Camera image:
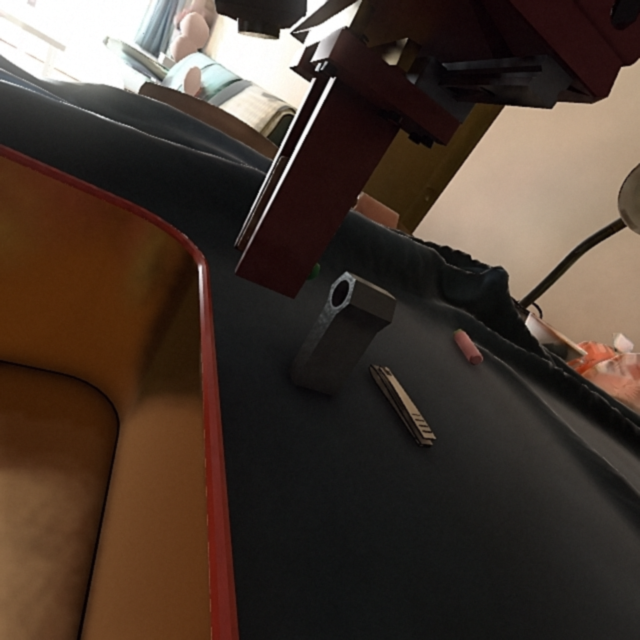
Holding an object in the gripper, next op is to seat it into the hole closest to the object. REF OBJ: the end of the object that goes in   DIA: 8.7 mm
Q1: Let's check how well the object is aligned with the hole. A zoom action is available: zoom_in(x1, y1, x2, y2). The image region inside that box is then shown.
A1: zoom_in(290, 250, 390, 350)
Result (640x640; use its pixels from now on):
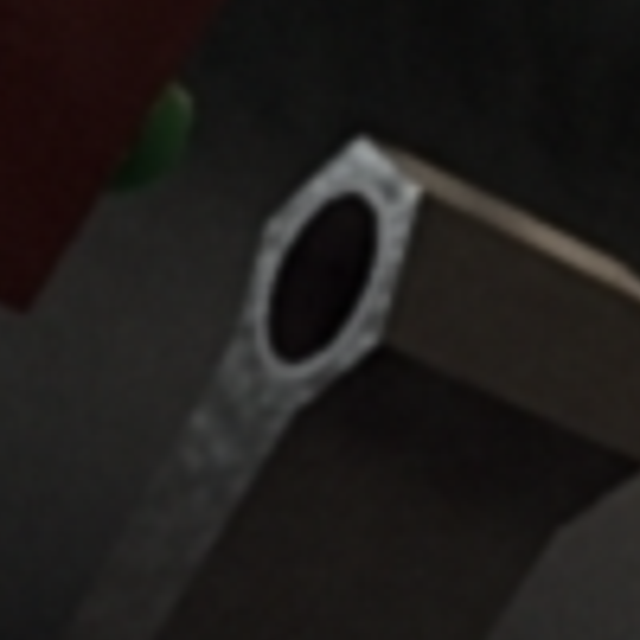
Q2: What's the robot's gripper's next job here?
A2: Tilt the object's tail end 6.6° toward the top of the picture and 3.4° toward the viewer, pivoting on its leading end. Shift the object 3.9 mm toward the bottom of the picture and 2.0 mm toward the viewer. Then slide it straight in.
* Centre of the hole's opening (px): (320, 277)
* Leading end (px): (180, 144)
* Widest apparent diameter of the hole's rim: 187 px
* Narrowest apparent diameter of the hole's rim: 91 px
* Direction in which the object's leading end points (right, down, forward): [0.88, 0.24, 0.41]
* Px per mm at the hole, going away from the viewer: 7.5
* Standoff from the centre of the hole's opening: 12.3 mm
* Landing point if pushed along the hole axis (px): (332, 217)
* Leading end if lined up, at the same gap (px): (166, 205)
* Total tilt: 7.5°
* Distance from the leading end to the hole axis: 4.4 mm
